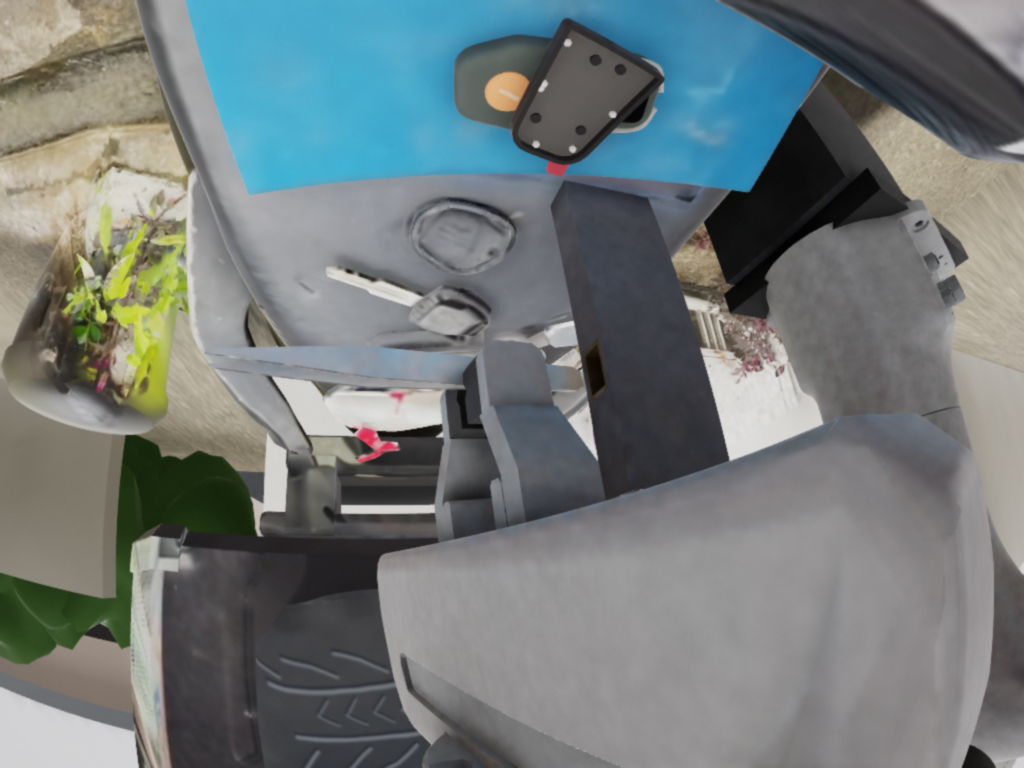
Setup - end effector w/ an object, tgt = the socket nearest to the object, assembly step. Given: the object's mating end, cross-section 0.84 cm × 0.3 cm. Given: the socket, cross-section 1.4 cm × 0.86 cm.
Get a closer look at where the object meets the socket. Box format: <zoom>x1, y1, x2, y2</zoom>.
<zoom>500, 300, 630, 430</zoom>
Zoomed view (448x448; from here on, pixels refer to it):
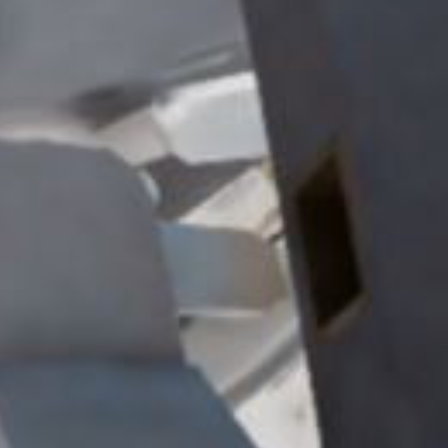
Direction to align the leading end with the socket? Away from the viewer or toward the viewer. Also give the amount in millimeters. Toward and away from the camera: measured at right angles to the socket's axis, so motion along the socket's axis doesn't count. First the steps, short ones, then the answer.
Leading end at [277, 275], socket at [327, 241]
Gap along the axis ≈ 2.3 mm
Pushed straight in, it lands at [300, 276]
Its miss has a component of 25.3 px away from the viewer
Scale that way ≈ 5.08 px/mm
Offset = 25.3 / 5.08 = 5.0 mm
So: 5.0 mm toward
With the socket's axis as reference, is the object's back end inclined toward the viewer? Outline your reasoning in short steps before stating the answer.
If it were straight, the object would be seen about 63° from end-on
It's seen about 53° from end-on
Its back end leans 63 - 53 = 10° toward the viewer, so its leading end points away from the viewer
So: Yes
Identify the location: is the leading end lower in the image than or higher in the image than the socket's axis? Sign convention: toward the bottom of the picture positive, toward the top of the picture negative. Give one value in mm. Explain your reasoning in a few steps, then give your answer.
Leading end at [277, 275], socket at [327, 241]
Gap along the axis ≈ 2.3 mm
Pushed straight in, it lands at [300, 276]
Its miss has a component of 36.1 px toward the bottom of the picture
Scale that way ≈ 10.95 px/mm
Offset = 36.1 / 10.95 = 3.3 mm
So: 3.3
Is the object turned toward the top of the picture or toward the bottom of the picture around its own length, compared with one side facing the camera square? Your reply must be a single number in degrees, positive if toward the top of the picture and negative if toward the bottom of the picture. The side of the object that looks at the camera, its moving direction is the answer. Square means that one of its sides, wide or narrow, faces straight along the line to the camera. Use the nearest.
25
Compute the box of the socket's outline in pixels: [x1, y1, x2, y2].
[294, 150, 362, 331]
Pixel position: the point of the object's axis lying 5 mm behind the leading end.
[233, 272]
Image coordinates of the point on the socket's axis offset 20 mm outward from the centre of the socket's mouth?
[119, 230]
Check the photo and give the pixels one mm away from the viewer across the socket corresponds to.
5.2
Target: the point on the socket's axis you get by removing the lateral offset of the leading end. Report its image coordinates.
[304, 240]
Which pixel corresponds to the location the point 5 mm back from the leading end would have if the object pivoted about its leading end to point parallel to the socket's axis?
[228, 273]
